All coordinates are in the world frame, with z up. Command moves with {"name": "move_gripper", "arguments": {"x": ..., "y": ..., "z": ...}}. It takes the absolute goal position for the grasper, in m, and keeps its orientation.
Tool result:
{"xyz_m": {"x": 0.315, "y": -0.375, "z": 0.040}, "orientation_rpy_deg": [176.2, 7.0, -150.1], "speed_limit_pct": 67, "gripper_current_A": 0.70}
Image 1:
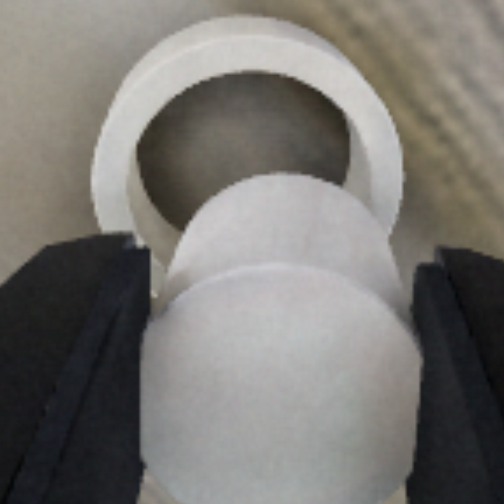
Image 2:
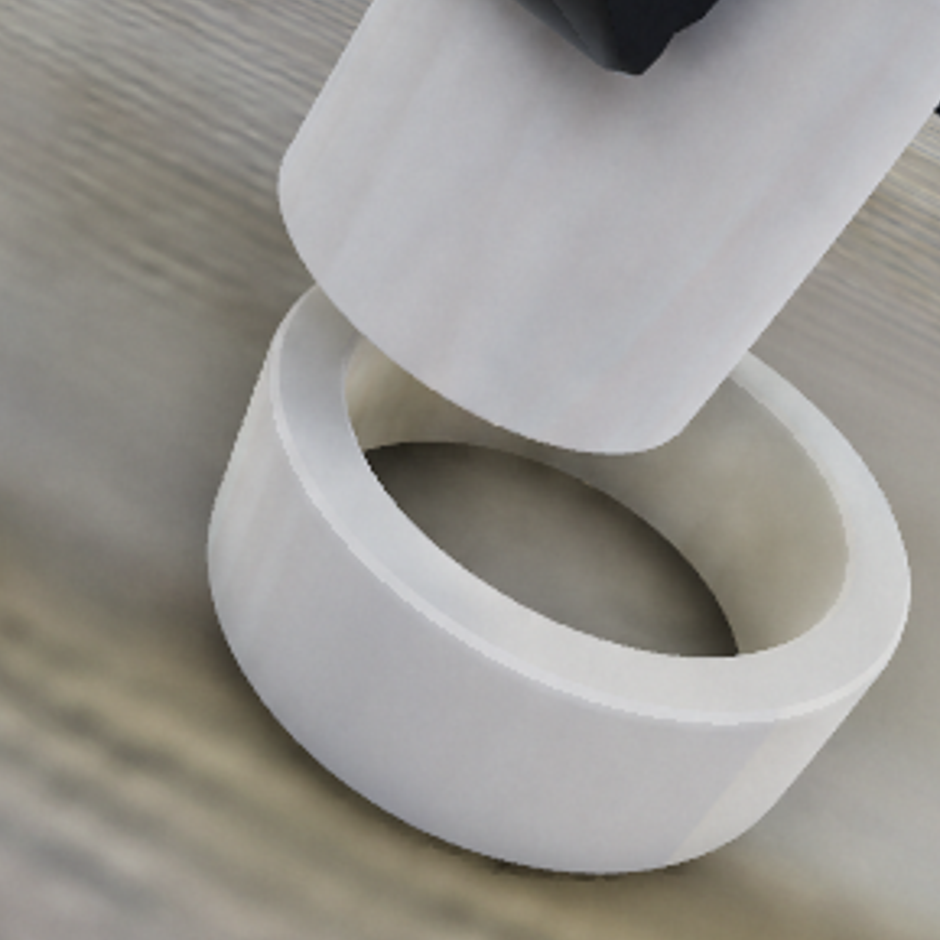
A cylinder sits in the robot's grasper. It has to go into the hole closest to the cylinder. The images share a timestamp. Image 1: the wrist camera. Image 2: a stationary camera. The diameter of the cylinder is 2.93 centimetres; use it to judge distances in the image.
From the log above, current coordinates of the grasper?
{"x": 0.315, "y": -0.375, "z": 0.040}
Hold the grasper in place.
{"name": "move_gripper", "arguments": {"x": 0.315, "y": -0.375, "z": 0.040}}
